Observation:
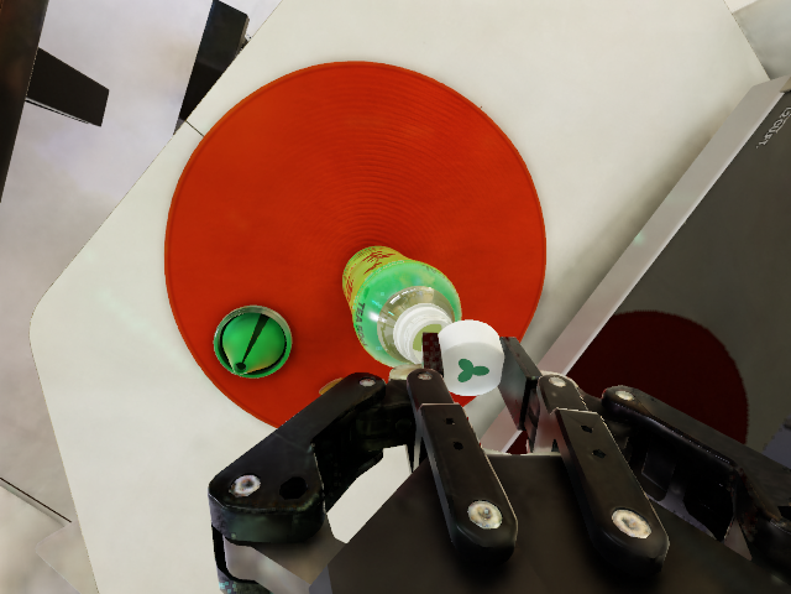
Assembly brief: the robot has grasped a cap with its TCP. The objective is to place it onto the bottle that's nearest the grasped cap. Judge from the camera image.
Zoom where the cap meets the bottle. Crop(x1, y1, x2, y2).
crop(380, 250, 570, 440)
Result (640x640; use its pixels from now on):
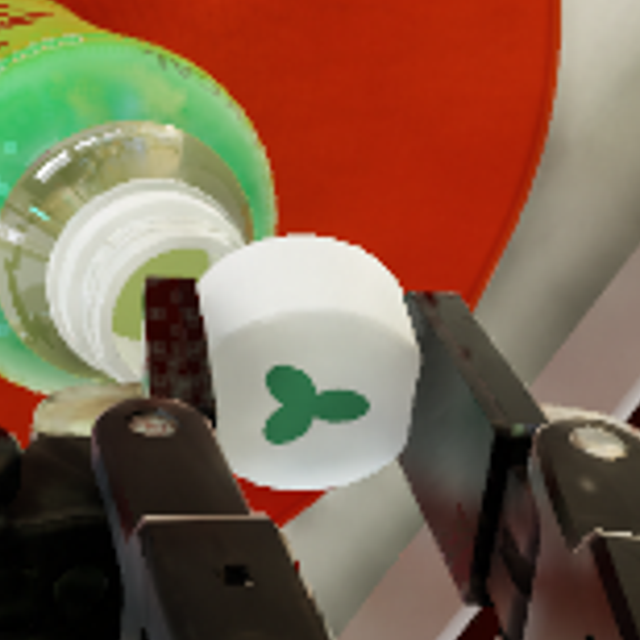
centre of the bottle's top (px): (183, 319)
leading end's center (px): (292, 325)
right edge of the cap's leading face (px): (404, 334)
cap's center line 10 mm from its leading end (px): (301, 373)
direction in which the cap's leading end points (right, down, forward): [0.04, -0.50, 0.87]
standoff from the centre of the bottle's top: 13 mm
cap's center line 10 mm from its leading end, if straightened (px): (321, 351)
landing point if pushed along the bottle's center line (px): (258, 295)
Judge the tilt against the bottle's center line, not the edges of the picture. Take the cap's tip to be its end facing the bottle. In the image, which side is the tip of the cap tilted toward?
Right
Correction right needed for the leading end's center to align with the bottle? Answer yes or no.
no
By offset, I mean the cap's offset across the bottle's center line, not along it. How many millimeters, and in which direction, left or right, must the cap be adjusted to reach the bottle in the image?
11 mm, left
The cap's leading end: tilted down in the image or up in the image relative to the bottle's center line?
up
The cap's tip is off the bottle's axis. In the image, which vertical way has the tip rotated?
Up
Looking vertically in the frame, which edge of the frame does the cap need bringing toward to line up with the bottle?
The bottom edge
